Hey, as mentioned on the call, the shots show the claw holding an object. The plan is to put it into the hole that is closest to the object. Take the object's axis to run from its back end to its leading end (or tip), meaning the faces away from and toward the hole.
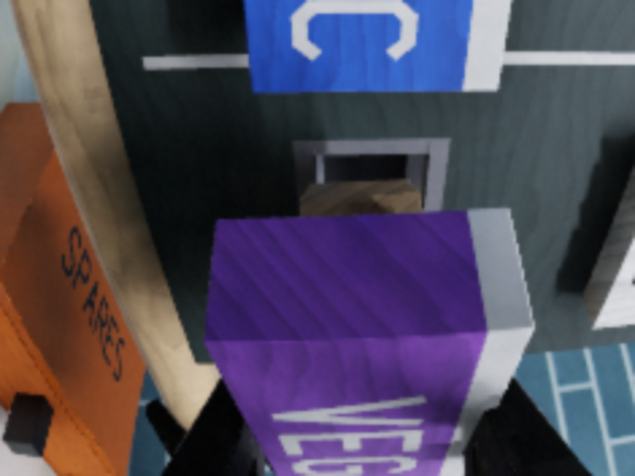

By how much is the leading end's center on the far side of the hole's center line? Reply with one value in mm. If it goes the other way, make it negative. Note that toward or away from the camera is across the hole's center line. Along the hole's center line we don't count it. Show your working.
Leading end at (361, 246), hole at (369, 233)
Gap along the axis ≈ 12.6 mm
Pushed straight in, it lands at (359, 196)
Its miss has a component of 37.5 px toward the camera
Scale that way ≈ 3.48 px/mm
Offset = 37.5 / 3.48 = 10.8 mm
Answer: -10.8

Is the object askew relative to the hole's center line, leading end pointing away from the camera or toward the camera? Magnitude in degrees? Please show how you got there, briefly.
Leading end at (361, 246)
30 mm back along its center line: (370, 407)
If it were straight, that would be at (369, 398)
The difference has a component of 10.5 px away from the camera
At about 2.92 px/mm, that's 10.5 / 2.92 = 3.6 mm
Its back end leans asin(3.6 / 30) = 7° that way, so its leading end points toward the camera
Answer: Toward, 7°

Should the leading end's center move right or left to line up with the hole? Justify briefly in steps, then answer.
Leading end at (361, 246), hole at (369, 233)
Gap along the axis ≈ 12.6 mm
Pushed straight in, it lands at (359, 196)
Its miss has a component of 8.4 px left
Scale that way ≈ 5.09 px/mm
Offset = 8.4 / 5.09 = 1.7 mm
Answer: Right

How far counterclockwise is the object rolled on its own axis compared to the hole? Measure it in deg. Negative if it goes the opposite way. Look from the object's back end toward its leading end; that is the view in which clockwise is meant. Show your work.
Across its leading end, its midline runs from (315, 248) to (407, 244)
Matched to the hole, that would run from (315, 247) to (407, 245)
So it's rolled about 2° counterclockwise
Answer: 2

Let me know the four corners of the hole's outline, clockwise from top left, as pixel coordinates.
(315, 157), (427, 155), (412, 293), (323, 296)

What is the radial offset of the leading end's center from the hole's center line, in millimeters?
10.9 mm
